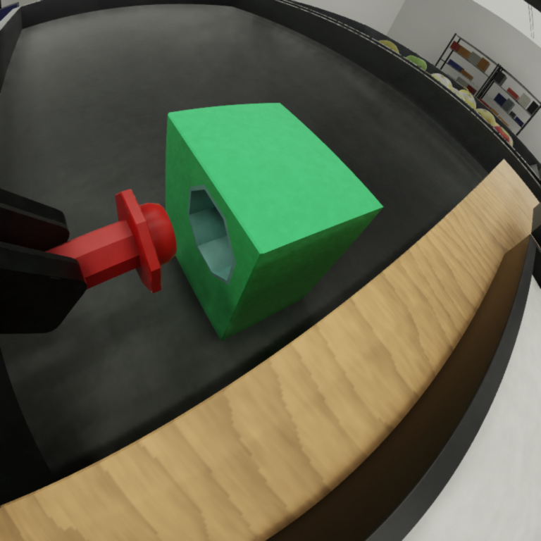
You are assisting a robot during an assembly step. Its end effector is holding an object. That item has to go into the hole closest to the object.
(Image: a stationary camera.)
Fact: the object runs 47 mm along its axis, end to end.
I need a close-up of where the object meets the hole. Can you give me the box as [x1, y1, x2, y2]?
[40, 110, 300, 370]
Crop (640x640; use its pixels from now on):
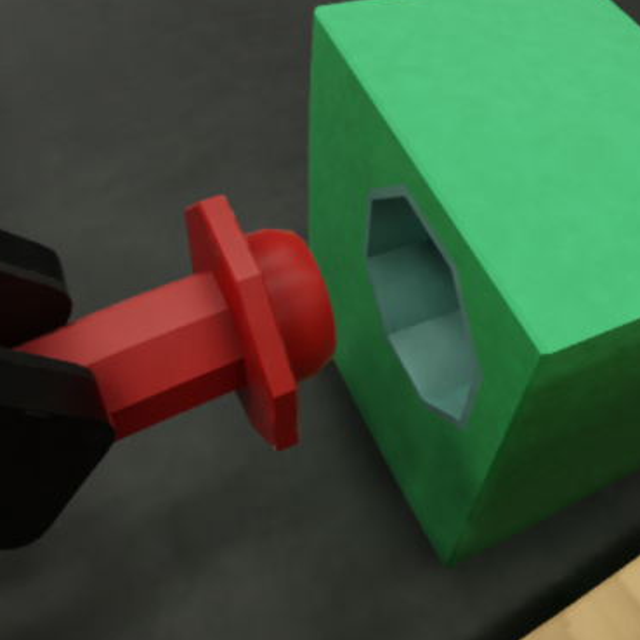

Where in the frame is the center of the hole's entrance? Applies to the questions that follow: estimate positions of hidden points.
(413, 307)

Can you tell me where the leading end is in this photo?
(309, 295)

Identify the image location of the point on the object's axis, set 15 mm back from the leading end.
(189, 340)

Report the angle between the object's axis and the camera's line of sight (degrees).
74 degrees

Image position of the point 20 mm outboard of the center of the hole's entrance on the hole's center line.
(271, 358)

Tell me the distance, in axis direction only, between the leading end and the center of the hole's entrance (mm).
14 mm

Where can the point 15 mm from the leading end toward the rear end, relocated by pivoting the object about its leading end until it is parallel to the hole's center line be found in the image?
(187, 339)

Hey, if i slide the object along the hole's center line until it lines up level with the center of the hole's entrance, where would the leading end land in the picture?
(417, 260)

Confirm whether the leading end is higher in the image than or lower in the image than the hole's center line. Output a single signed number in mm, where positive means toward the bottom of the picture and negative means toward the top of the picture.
-6

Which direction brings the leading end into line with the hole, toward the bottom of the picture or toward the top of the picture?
Down

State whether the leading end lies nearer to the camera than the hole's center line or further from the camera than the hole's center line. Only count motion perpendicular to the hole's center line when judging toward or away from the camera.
Nearer

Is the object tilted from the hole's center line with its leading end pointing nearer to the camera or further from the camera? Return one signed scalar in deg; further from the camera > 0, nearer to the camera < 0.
4

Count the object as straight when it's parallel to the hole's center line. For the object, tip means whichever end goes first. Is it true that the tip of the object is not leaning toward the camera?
Yes

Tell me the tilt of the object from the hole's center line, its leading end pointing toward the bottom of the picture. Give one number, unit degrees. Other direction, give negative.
-1
